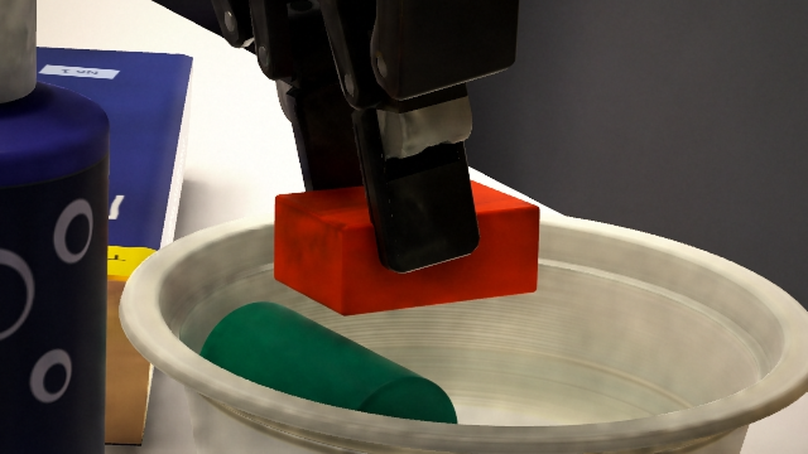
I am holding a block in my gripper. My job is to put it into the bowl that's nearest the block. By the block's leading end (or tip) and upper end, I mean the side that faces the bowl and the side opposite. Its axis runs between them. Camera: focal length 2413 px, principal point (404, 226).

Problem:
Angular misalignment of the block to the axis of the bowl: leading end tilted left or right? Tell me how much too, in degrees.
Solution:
right, 2°

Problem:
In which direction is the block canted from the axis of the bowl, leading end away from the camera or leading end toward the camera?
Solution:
toward

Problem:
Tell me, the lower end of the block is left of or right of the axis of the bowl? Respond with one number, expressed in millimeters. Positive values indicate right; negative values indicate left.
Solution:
-15.2

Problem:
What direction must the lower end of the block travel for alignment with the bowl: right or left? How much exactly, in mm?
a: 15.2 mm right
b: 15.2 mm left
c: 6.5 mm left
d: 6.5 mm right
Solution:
a

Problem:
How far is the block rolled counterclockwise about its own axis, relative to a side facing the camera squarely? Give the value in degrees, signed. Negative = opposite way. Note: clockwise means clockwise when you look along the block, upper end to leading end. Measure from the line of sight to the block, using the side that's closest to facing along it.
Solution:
28

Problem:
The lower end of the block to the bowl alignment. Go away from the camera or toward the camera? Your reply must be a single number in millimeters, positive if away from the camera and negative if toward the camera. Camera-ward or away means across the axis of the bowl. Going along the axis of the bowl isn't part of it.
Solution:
-0.9

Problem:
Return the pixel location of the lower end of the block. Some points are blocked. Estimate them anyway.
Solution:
(404, 286)

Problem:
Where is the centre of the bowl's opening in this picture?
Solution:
(471, 306)

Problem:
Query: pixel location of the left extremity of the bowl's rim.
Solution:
(160, 287)

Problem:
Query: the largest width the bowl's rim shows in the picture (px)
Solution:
627 px

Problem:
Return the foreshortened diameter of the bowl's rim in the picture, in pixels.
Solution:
208 px

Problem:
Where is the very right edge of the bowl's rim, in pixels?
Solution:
(784, 326)

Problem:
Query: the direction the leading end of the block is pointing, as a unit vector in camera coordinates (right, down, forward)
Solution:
[-0.02, 0.97, 0.25]

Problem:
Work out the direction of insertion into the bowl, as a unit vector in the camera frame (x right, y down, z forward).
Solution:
[-0.05, 0.95, 0.30]

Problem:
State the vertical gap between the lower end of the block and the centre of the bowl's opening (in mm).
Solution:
3.4 mm

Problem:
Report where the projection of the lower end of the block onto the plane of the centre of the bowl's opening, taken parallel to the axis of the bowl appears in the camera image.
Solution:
(403, 301)
